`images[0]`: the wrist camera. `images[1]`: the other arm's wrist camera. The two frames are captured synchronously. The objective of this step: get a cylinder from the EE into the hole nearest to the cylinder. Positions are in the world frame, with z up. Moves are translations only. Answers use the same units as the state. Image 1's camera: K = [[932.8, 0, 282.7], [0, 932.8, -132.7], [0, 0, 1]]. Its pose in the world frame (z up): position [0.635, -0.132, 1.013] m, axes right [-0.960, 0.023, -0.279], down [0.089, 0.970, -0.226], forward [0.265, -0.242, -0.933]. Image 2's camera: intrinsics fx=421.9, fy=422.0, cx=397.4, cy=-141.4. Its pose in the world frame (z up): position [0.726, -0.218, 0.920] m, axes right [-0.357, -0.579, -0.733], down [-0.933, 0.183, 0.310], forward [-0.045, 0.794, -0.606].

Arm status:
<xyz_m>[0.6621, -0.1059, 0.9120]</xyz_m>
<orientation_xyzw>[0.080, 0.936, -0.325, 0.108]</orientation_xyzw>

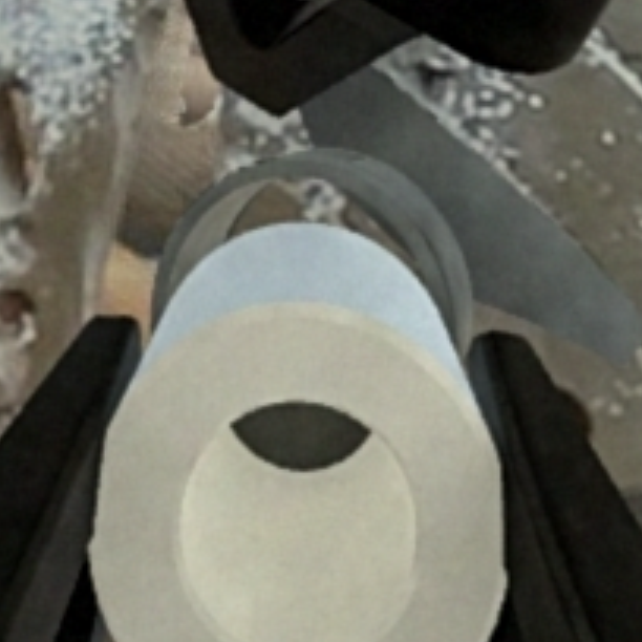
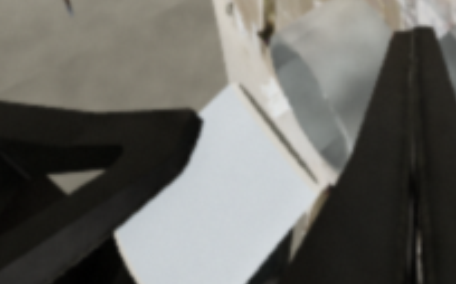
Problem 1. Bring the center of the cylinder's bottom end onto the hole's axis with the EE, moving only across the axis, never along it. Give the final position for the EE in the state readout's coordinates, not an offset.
[0.6651, -0.1096, 0.9120]
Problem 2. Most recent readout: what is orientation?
[0.080, 0.936, -0.325, 0.108]
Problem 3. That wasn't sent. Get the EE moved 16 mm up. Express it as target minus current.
[0.0000, 0.0000, 0.0160]
